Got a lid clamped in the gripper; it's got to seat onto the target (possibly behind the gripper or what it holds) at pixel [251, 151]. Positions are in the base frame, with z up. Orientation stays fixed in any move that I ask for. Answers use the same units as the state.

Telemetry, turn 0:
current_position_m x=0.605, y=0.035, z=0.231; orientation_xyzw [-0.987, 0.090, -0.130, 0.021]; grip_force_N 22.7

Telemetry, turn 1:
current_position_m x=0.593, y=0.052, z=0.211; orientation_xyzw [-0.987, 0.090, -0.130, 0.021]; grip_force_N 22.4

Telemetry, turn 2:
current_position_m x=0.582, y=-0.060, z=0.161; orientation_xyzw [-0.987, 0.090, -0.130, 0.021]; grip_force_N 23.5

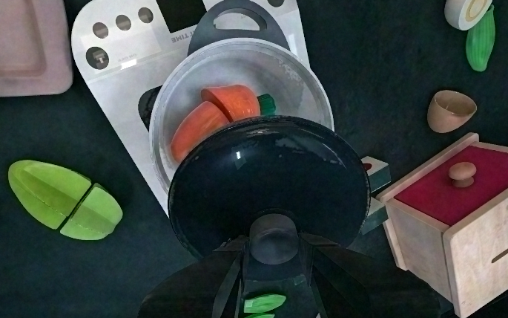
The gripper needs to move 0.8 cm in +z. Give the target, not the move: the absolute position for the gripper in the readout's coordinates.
x=0.582, y=-0.060, z=0.169

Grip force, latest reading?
23.5 N
